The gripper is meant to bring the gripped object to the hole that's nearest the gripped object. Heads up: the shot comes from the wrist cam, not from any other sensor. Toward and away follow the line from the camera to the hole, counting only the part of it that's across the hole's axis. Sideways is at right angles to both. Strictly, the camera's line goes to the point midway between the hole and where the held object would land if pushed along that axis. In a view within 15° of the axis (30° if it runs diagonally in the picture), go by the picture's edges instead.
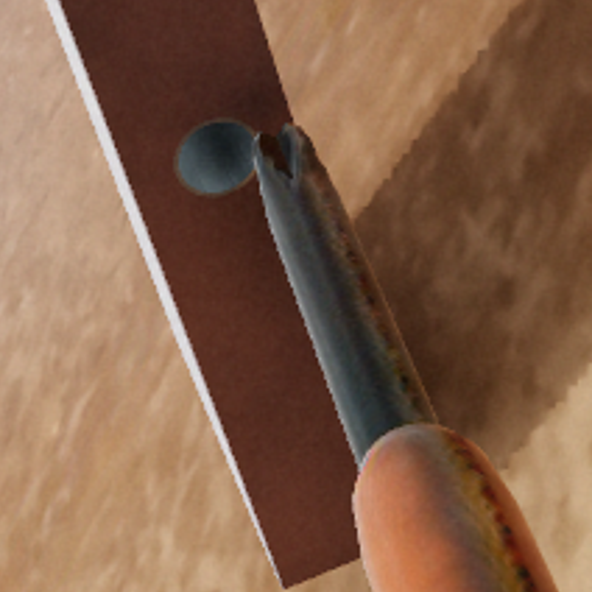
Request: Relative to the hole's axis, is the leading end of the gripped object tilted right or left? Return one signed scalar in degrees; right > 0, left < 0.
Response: 4
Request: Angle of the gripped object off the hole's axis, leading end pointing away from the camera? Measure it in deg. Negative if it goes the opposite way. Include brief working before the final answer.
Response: Leading end at [277, 142]
30 mm back along its center line: [380, 397]
If it were straight, that would be at [430, 414]
The difference has a component of 36.2 px toward the camera
At about 13.56 px/mm, that's 36.2 / 13.56 = 2.7 mm
Its tail end leans asin(2.7 / 30) = 5° that way, so its leading end points away from the camera
Answer: 5
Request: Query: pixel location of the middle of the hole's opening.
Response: [218, 157]
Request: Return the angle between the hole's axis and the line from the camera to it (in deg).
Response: 35 deg
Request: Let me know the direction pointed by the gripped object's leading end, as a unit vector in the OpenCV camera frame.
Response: [-0.19, -0.47, 0.86]
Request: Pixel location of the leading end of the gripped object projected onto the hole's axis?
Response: [226, 173]
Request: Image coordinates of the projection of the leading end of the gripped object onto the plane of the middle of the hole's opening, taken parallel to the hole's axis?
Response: [269, 126]
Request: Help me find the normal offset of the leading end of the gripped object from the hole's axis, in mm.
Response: 4.0 mm
